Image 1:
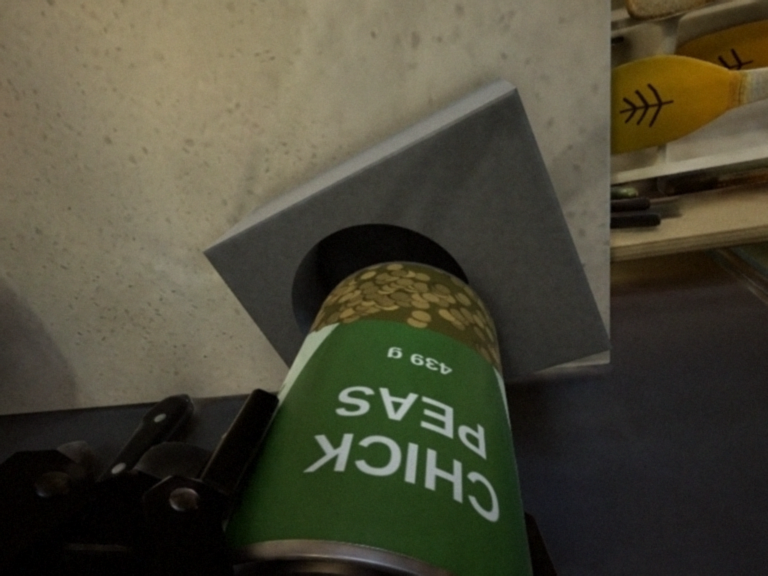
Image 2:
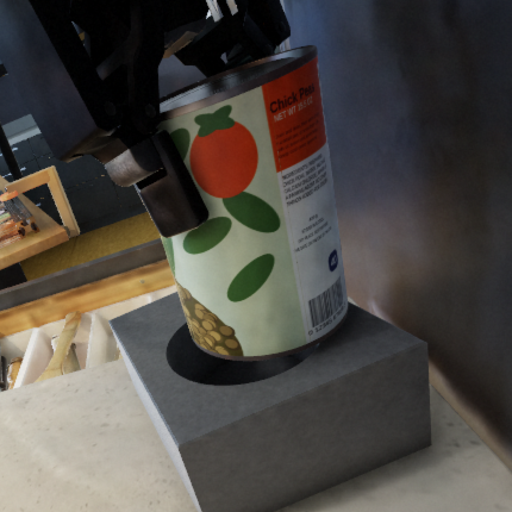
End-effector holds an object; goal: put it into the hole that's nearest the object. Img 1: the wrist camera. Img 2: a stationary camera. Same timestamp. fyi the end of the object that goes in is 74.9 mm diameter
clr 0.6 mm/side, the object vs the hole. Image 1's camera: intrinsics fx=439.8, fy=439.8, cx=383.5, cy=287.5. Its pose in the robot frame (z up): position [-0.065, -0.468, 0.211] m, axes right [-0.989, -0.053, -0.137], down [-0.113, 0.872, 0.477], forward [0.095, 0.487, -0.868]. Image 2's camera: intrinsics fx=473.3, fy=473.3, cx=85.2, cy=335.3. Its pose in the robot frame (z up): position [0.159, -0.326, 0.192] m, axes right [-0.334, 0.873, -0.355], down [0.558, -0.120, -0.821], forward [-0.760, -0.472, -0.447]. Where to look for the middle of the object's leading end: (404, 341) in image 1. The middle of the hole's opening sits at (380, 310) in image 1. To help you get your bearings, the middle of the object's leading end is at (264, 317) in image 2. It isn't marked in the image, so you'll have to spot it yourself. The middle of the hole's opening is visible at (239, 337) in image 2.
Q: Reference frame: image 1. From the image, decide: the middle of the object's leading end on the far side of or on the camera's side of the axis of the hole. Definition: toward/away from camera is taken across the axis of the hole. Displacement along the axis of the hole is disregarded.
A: far side

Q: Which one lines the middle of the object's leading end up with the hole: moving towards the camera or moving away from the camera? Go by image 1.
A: towards

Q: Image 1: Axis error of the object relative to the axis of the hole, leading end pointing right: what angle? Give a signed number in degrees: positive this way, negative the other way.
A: 0
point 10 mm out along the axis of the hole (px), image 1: (377, 323)
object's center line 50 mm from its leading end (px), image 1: (389, 432)
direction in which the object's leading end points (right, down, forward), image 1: [0.14, -0.48, 0.87]
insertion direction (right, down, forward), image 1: [0.14, -0.48, 0.87]
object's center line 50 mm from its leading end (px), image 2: (244, 225)
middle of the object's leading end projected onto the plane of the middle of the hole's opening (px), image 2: (265, 321)
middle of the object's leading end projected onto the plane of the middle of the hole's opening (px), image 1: (405, 337)
